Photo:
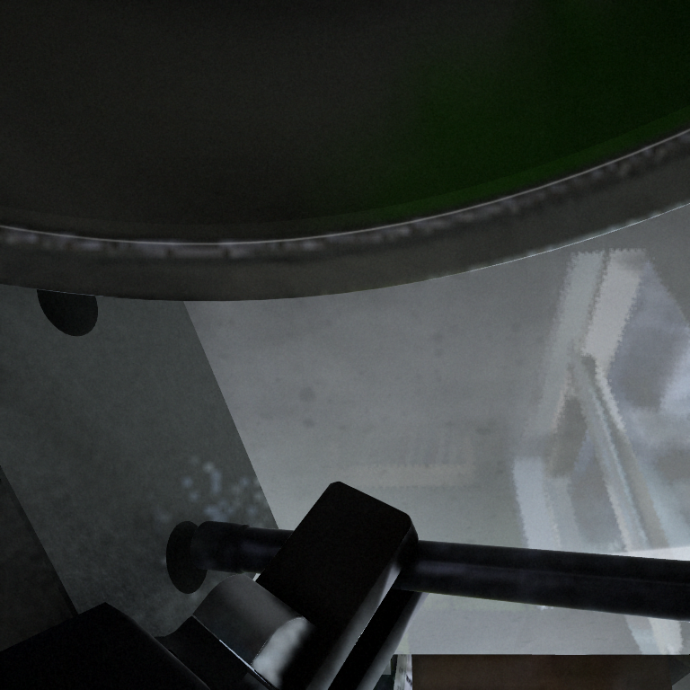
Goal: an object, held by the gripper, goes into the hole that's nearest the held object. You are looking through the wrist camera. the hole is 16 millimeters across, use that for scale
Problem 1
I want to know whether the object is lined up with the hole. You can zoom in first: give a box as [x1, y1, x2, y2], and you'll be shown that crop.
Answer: [100, 480, 280, 660]
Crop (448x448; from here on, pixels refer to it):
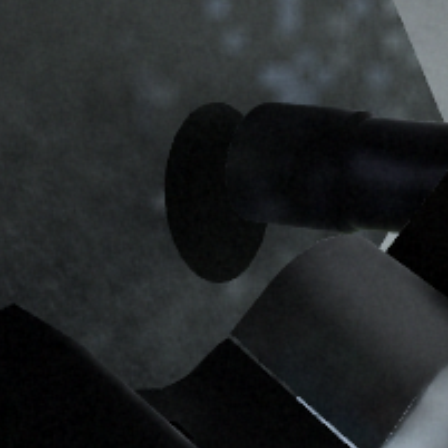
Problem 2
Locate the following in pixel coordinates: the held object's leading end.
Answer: [258, 160]
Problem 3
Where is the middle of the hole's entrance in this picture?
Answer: [219, 190]
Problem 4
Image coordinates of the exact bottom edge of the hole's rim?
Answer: [227, 282]
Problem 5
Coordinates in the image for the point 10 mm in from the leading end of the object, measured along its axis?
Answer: [348, 169]
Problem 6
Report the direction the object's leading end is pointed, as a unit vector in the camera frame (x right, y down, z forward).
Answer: [-0.93, 0.04, 0.37]
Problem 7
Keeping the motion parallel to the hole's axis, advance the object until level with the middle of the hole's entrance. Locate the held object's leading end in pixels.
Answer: [233, 165]
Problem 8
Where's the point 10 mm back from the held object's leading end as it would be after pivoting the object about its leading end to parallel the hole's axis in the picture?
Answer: [348, 143]
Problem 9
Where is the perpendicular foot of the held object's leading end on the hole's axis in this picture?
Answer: [245, 185]
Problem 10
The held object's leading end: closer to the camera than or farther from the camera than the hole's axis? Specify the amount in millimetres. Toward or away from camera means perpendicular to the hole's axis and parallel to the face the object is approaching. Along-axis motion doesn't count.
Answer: 2.3 mm farther
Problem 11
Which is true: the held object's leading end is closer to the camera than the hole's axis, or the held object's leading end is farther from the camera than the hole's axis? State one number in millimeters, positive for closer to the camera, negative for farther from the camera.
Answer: -2.3
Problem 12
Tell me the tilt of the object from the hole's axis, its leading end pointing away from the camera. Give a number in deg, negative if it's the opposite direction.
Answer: 1
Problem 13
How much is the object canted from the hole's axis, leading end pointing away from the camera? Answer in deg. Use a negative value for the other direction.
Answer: 1
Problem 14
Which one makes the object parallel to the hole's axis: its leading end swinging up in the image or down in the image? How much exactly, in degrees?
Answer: 13° down
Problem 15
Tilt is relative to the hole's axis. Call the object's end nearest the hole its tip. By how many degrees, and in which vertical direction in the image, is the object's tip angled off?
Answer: 13° up
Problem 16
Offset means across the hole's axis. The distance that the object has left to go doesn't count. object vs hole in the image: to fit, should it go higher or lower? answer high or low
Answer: low
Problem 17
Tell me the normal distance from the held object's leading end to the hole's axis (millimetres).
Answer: 3.1
